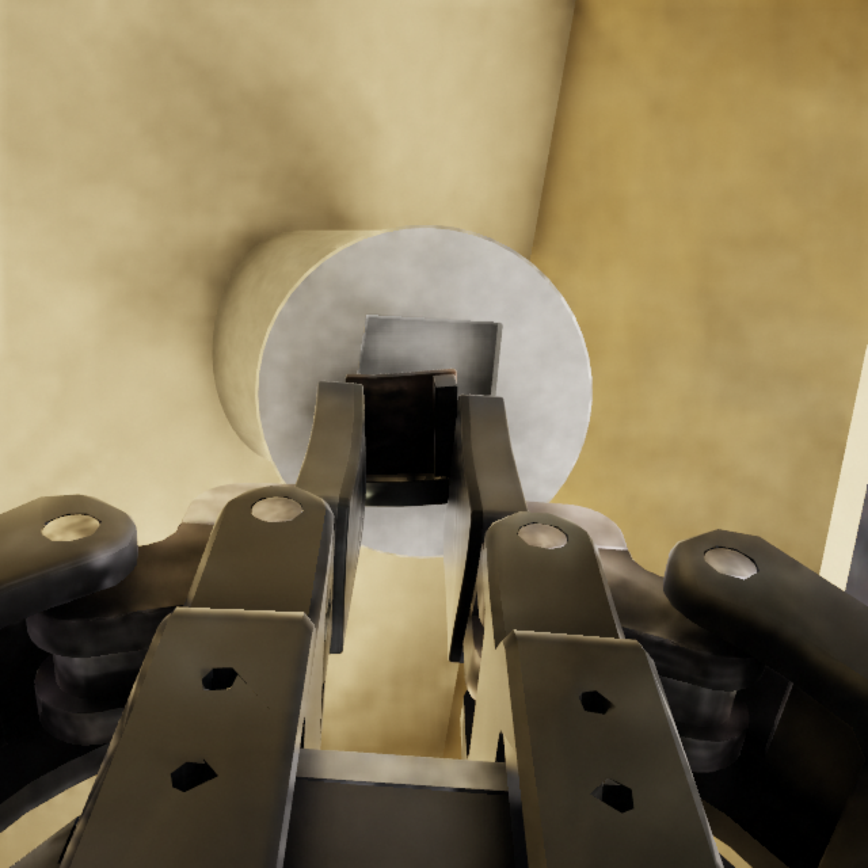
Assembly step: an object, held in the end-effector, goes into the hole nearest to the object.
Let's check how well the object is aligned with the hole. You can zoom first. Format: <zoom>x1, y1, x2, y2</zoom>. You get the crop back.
<zoom>200, 260, 580, 640</zoom>
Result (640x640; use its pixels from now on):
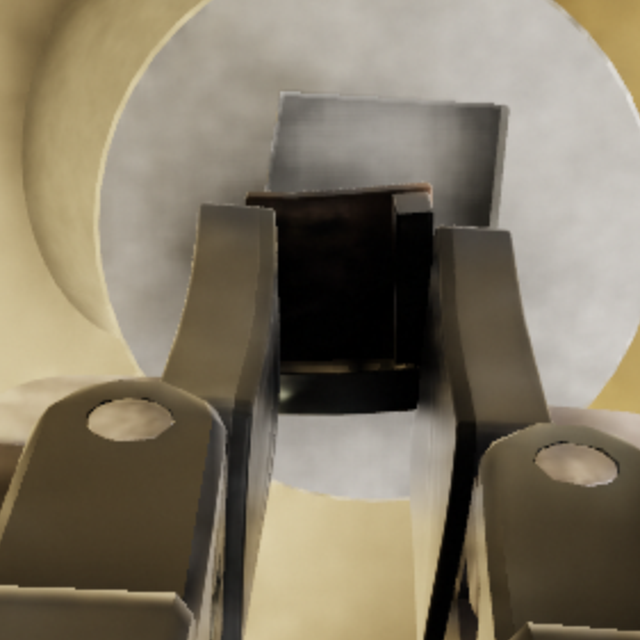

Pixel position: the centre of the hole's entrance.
(379, 231)

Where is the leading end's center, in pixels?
(338, 289)

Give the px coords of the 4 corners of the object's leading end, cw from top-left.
(239, 186), (431, 181), (431, 386), (250, 392)

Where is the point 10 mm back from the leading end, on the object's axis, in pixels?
(339, 334)

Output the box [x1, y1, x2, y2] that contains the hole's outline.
[252, 85, 510, 372]

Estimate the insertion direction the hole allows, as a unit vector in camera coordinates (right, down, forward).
[-0.04, -0.19, 0.98]

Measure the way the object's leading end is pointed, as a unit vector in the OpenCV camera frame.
[-0.05, -0.40, 0.92]

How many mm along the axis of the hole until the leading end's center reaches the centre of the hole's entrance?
Hard to tell from nearly end-on: roughly 0 to 16 mm. A side view would settle it.

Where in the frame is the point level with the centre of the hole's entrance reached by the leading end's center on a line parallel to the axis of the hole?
(337, 280)

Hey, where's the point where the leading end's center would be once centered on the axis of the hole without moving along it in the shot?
(380, 239)

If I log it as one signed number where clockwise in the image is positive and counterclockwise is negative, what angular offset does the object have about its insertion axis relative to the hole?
-6°

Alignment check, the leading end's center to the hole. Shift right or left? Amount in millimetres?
Right, 4.0 mm

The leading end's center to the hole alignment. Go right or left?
Right

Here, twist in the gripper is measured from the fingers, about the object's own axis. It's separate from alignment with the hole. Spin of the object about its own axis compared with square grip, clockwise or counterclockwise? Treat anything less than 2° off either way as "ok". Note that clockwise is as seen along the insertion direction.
Counterclockwise

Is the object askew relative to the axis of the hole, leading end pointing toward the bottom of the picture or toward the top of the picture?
Up

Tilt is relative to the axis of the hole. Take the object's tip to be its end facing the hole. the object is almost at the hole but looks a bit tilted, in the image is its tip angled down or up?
its tip is angled up.

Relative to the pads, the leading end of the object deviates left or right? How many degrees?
Left, 2°

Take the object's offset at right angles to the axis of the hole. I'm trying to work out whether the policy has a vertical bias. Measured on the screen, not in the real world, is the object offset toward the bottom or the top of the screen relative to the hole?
Bottom

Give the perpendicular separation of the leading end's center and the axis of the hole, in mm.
6.2 mm
